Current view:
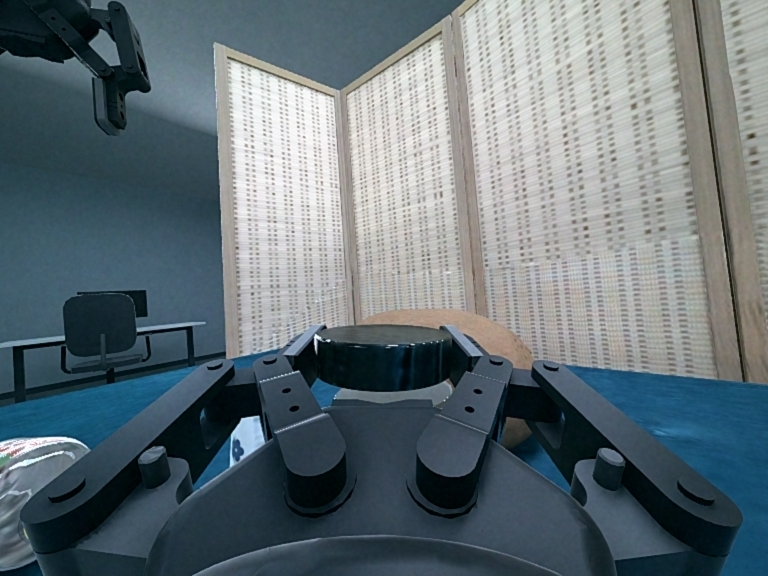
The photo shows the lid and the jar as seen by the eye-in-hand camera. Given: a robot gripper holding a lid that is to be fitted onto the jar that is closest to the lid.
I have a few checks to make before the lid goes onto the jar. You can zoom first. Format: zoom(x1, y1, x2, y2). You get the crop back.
zoom(290, 270, 510, 490)
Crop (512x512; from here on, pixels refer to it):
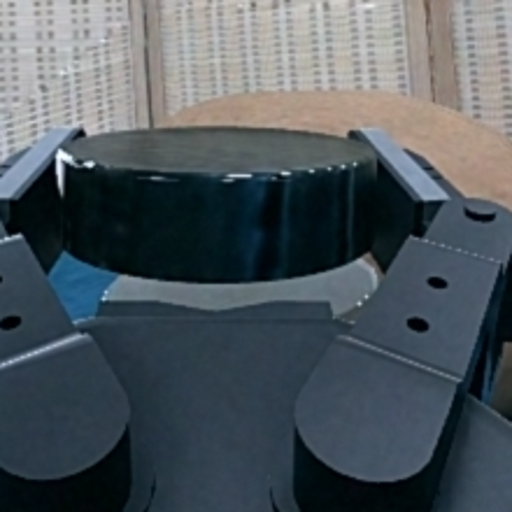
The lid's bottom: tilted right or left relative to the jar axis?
Left
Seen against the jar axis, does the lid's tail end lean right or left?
Right
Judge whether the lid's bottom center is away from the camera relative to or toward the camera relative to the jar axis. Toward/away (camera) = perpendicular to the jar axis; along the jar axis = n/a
Toward
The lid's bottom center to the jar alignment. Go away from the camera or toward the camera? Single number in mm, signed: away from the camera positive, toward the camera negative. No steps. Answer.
+3
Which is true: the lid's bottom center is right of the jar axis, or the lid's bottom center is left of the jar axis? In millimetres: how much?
4 mm left
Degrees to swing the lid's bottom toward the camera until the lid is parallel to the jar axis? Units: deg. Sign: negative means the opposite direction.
+1
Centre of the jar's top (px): (239, 278)
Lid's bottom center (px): (216, 227)
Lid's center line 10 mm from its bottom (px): (216, 179)
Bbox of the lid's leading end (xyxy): [56, 192, 375, 284]
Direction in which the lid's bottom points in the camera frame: [-0.01, 1.00, -0.01]
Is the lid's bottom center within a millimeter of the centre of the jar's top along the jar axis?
No
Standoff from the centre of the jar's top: 12 mm
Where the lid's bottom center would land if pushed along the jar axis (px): (221, 284)
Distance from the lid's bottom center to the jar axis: 5 mm
